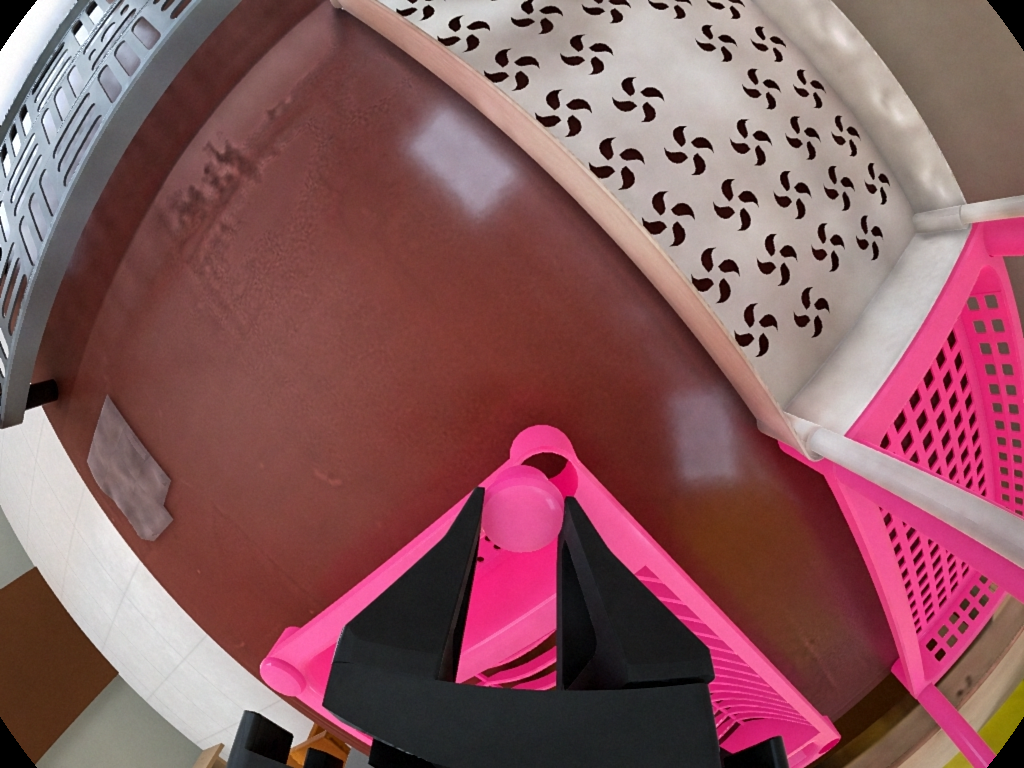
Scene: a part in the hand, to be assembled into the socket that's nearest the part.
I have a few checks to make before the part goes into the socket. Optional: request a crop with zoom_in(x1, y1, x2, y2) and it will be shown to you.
zoom_in(450, 410, 620, 580)
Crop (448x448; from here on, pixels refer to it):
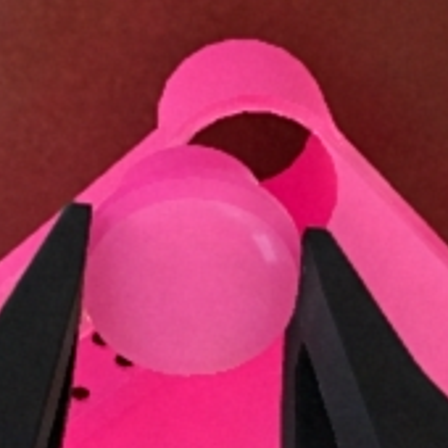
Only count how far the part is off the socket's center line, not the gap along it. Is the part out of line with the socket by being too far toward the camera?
No
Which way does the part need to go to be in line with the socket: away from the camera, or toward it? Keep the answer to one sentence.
It needs to go toward the camera.
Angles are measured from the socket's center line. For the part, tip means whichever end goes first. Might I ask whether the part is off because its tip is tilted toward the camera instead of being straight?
Yes
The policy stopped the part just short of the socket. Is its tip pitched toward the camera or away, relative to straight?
Its tip is pitched toward the camera.
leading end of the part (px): [187, 214]
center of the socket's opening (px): [254, 189]
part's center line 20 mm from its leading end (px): [190, 291]
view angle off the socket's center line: 23°
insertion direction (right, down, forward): [0.01, -0.17, 0.99]
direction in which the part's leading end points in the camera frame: [0.00, -0.25, 0.97]
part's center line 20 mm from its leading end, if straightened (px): [189, 279]
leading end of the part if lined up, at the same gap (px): [255, 194]
